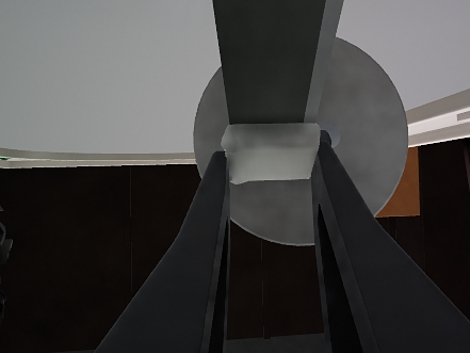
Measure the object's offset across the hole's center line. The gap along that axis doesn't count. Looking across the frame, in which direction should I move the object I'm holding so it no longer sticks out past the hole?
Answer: To the right.

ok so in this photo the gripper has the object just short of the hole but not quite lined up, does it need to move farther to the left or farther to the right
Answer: farther to the right

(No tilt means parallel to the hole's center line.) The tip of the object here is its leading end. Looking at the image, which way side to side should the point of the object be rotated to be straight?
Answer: Right

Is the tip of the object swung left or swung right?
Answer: It's swung left.

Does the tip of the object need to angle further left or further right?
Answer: Further right

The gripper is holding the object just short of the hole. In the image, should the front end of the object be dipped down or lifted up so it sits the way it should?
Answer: up

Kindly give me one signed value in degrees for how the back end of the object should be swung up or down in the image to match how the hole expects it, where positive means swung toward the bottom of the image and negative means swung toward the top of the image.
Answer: +16°

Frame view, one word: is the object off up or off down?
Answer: down

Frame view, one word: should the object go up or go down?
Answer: up
